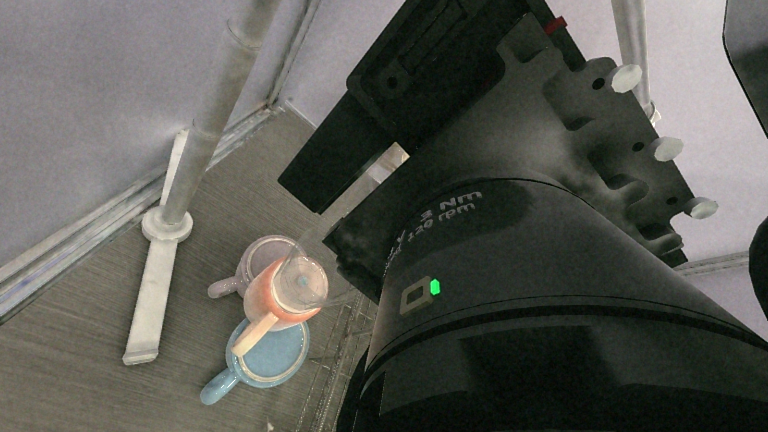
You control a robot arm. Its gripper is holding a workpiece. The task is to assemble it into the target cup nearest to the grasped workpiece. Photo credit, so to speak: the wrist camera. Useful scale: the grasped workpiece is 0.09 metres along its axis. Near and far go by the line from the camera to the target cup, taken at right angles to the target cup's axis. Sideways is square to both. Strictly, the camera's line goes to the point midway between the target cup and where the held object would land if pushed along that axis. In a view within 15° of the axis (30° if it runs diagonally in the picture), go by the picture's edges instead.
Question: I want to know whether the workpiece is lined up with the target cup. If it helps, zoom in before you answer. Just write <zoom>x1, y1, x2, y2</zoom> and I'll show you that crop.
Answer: <zoom>250, 180, 410, 340</zoom>
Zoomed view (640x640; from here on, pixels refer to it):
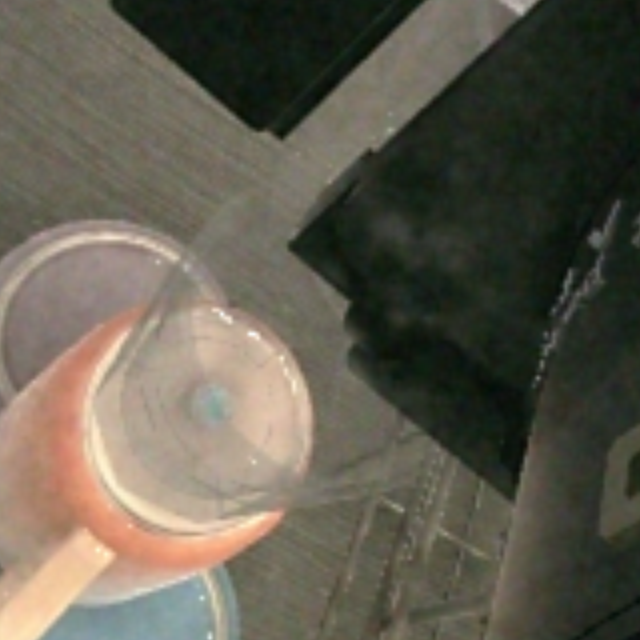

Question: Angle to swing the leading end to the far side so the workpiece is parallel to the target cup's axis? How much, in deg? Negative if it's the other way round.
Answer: -1
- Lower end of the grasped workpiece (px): (396, 252)
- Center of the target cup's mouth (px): (344, 322)
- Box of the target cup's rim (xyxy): [194, 182, 469, 479]
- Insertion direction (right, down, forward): [-0.62, 0.42, 0.66]
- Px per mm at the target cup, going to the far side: 3.4
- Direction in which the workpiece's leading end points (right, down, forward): [-0.62, 0.39, 0.68]
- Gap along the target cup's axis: 32.1 mm
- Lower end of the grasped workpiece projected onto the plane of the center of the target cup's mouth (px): (328, 297)
